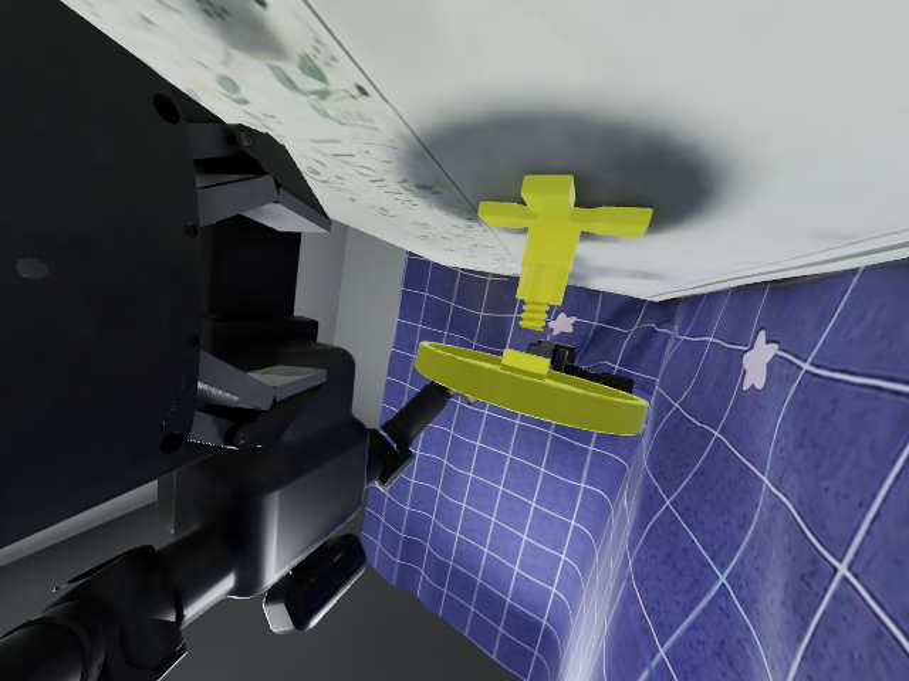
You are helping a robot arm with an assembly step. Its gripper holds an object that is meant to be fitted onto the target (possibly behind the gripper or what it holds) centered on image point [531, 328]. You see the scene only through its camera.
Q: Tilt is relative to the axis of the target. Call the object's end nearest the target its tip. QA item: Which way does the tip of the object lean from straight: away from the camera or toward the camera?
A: The tip leans 8° away from the camera.
